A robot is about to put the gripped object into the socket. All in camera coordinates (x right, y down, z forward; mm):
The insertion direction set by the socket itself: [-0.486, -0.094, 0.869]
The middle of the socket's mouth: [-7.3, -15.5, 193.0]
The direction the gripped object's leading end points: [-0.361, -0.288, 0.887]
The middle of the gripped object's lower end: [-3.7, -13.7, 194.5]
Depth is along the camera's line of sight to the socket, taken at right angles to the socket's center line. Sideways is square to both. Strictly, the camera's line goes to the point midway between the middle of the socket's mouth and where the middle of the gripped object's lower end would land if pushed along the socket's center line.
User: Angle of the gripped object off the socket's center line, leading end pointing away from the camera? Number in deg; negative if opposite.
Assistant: 7

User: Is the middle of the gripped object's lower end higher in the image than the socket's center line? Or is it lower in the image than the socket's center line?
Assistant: lower

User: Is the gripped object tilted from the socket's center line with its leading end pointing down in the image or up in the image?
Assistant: up

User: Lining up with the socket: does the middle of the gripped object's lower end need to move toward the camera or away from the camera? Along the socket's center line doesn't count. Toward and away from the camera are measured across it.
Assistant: toward
